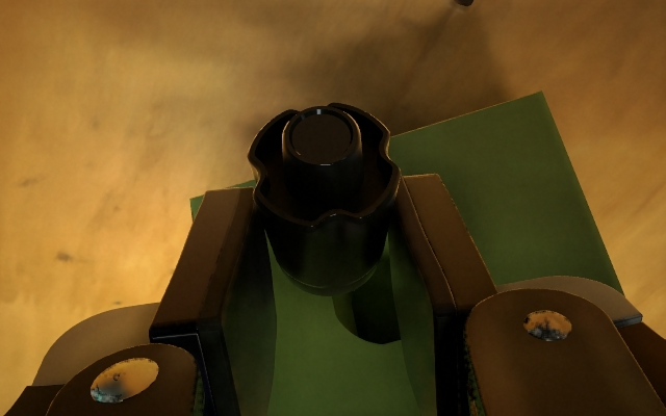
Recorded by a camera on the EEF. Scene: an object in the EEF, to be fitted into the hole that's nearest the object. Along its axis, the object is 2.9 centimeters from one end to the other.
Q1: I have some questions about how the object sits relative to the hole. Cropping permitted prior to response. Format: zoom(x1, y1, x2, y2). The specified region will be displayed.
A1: zoom(180, 56, 540, 416)
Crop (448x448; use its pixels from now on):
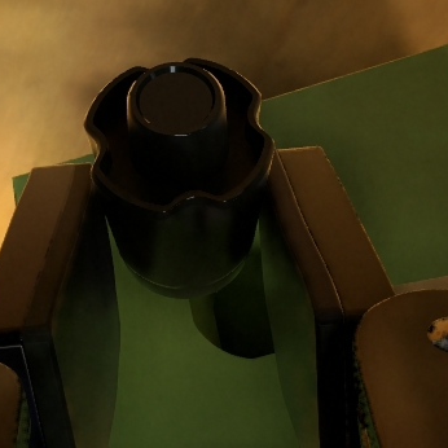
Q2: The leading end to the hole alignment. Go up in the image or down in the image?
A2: down
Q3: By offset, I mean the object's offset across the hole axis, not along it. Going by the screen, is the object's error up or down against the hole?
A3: The error is up on the screen.
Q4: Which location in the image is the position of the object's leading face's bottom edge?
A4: (184, 300)
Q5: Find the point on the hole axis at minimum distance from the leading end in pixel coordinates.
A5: (239, 248)
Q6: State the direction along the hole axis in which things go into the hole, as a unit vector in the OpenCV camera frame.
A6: [0.25, 0.38, 0.89]
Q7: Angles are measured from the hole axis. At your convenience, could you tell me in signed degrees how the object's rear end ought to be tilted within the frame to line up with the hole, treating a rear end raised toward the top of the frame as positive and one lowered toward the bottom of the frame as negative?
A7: -8°
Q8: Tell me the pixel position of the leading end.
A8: (185, 240)
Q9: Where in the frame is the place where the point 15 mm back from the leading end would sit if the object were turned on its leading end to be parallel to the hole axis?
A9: (148, 194)
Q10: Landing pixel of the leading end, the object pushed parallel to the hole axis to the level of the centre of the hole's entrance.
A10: (210, 272)
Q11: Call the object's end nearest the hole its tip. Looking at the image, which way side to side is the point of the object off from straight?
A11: Left
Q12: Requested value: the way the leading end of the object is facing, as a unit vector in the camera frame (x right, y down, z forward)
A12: [0.03, 0.51, 0.86]
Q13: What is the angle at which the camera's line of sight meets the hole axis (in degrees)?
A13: 19
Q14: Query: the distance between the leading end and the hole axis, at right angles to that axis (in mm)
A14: 6.8
